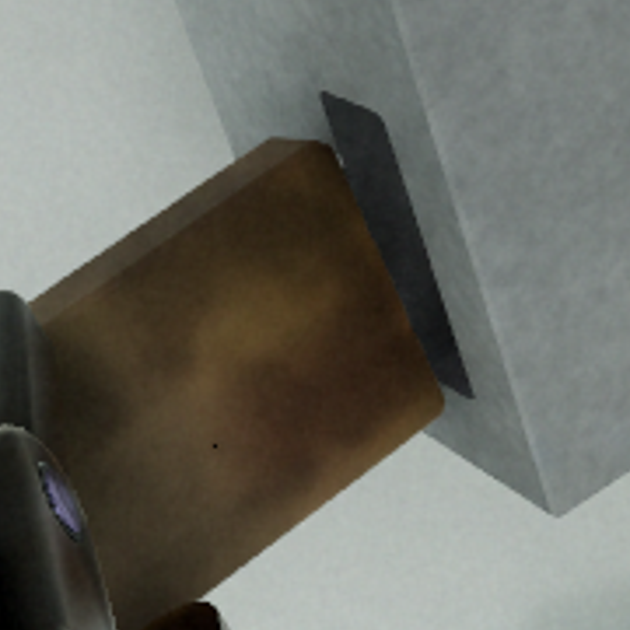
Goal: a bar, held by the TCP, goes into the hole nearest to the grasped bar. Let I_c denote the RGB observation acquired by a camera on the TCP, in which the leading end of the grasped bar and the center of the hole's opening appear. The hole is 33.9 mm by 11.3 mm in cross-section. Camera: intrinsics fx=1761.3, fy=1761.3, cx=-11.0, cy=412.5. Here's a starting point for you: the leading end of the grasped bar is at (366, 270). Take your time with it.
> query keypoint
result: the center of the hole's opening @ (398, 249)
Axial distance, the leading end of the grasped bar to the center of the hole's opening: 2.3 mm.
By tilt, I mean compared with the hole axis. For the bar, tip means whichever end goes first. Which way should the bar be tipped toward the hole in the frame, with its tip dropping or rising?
dropping
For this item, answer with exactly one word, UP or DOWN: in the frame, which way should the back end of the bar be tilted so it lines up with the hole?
UP
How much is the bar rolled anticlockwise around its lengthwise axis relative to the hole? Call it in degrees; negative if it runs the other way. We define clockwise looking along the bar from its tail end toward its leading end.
9
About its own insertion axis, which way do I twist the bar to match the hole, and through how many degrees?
Clockwise, through 9 degrees.
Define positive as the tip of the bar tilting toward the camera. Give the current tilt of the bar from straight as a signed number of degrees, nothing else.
-6
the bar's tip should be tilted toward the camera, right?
yes
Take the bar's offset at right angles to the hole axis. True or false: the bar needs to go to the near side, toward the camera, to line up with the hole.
True
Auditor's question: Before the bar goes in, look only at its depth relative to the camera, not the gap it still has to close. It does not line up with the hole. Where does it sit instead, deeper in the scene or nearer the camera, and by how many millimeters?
Deeper in the scene, 4.5 mm
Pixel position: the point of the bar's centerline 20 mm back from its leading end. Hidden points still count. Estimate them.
(214, 380)
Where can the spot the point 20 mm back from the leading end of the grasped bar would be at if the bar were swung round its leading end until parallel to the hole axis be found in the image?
(201, 373)
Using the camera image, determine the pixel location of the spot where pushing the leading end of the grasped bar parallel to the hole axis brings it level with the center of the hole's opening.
(384, 259)
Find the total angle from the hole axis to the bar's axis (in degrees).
7
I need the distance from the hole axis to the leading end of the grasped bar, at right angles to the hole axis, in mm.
4.5
